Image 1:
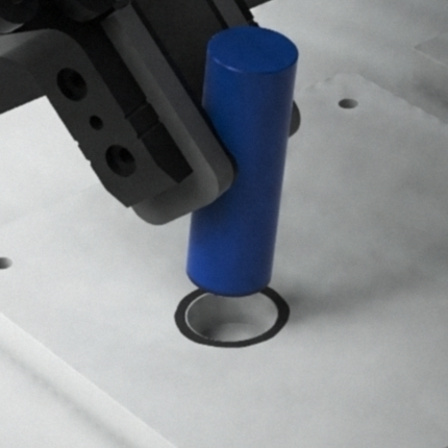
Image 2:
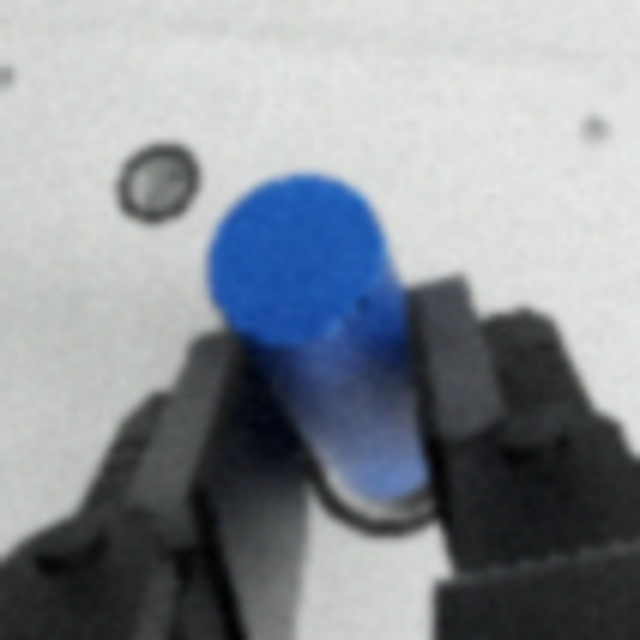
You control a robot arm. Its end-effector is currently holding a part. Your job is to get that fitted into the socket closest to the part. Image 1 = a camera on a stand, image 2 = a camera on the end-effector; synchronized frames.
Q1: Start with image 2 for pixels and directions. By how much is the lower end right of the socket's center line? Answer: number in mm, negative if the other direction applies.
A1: 0

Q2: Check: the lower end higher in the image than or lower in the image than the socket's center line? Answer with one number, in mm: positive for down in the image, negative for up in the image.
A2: 0

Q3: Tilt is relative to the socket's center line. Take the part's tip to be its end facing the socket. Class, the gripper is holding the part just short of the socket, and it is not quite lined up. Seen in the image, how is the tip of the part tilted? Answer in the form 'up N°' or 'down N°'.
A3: down 6°

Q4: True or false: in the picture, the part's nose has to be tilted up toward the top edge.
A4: True
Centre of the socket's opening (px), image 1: (231, 314)
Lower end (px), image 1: (228, 273)
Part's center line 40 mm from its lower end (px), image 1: (248, 92)
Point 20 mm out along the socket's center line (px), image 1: (228, 225)
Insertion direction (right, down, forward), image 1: [0.07, 0.84, 0.54]
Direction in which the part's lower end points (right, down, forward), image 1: [-0.05, 0.82, 0.57]
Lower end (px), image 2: (384, 431)
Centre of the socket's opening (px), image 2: (390, 444)
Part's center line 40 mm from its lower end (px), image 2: (315, 295)
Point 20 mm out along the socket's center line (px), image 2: (372, 409)
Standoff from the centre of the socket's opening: 9 mm
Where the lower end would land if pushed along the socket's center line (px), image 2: (391, 446)
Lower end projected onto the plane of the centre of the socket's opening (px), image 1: (230, 314)
